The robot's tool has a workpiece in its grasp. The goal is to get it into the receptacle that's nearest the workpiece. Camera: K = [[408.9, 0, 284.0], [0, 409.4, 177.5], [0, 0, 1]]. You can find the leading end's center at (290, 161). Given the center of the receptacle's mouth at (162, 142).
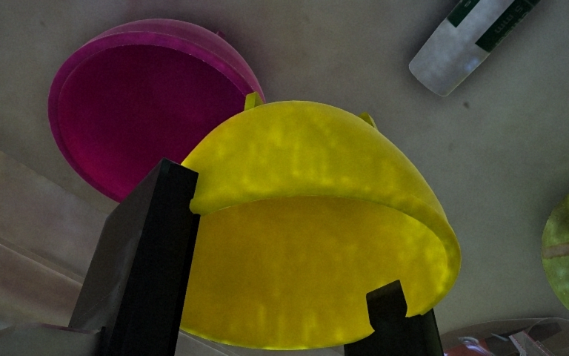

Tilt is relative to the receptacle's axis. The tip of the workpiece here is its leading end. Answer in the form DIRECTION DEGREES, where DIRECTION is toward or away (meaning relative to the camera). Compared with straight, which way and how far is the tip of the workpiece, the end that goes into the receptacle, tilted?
toward 5.9

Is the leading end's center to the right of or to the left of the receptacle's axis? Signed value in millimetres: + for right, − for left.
32.9

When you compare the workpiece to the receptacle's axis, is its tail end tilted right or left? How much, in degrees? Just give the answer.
right, 3.9°

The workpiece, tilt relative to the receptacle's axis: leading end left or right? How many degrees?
left, 3.9°

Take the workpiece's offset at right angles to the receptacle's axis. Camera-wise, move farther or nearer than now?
Farther

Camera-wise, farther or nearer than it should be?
Nearer

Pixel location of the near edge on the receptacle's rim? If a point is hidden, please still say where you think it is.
(170, 47)

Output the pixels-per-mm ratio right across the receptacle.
3.8

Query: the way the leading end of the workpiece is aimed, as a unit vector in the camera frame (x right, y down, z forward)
[-0.03, -0.73, 0.68]

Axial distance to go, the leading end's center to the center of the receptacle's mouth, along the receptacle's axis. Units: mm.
11.9 mm

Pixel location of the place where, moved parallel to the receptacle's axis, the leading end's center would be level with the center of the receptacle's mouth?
(290, 134)

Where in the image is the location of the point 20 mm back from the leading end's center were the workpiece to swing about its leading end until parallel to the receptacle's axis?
(290, 221)
